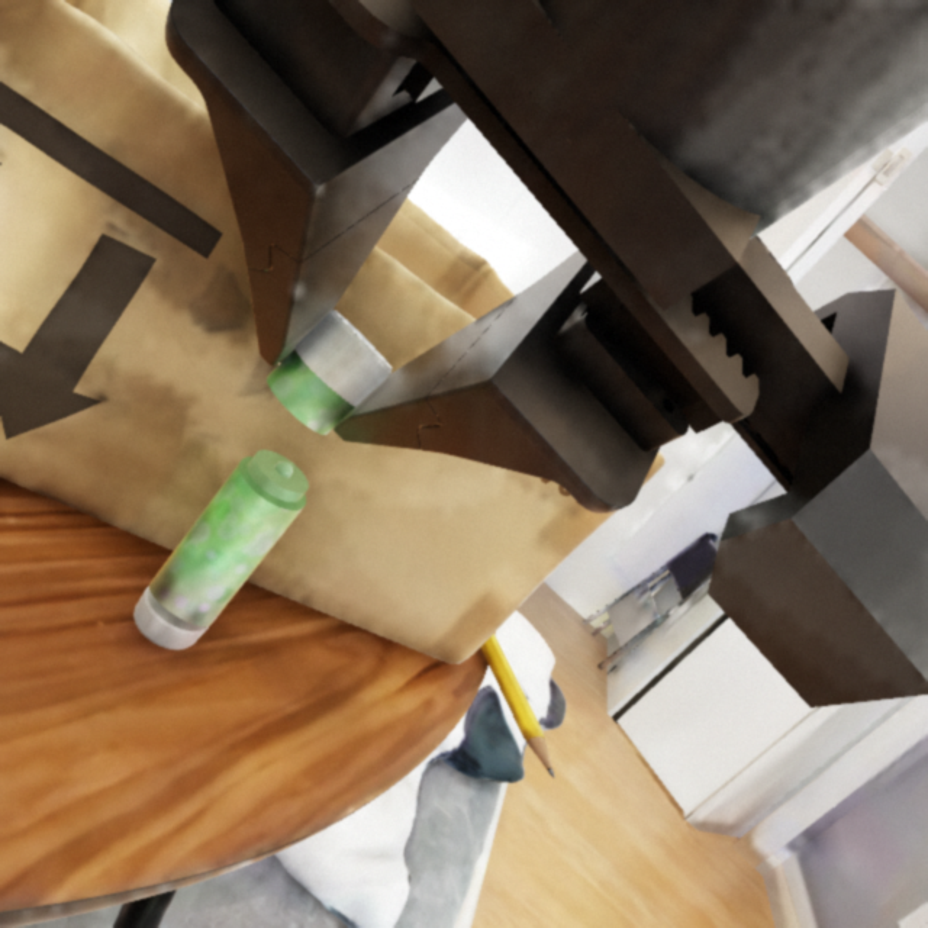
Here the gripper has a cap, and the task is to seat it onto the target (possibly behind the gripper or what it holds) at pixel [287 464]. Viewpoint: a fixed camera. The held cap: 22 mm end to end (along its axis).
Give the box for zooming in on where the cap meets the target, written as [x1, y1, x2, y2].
[180, 320, 410, 550]
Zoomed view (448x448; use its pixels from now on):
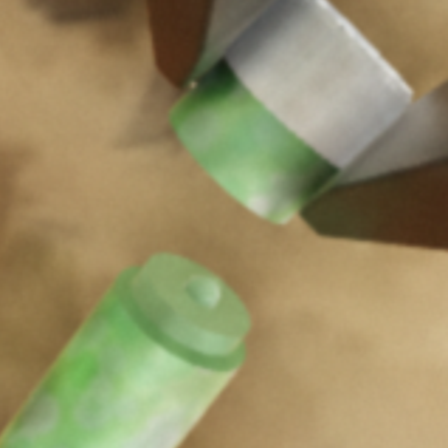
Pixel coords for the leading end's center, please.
(229,166)
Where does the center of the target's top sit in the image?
(209,281)
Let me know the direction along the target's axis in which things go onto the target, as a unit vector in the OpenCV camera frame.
[-0.64, 0.71, 0.29]
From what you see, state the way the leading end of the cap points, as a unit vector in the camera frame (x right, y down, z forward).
[-0.73, 0.67, 0.14]
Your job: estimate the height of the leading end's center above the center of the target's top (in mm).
14.6
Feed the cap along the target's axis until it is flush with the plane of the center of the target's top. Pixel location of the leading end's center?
(158,256)
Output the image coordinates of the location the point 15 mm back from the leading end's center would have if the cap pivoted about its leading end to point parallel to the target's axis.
(305,69)
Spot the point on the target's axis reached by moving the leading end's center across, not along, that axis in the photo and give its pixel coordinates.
(279,194)
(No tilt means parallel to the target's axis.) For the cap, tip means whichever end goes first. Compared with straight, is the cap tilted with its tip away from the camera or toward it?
It's tilted with its tip toward the camera.
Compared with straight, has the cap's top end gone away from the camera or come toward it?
Away
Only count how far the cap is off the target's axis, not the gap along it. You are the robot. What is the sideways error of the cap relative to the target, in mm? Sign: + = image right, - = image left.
-6.6 mm
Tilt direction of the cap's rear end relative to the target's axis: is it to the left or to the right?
right
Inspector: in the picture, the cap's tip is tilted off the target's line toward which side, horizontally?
Left
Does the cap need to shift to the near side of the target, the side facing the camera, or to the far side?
far
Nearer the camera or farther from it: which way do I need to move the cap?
Farther from it.
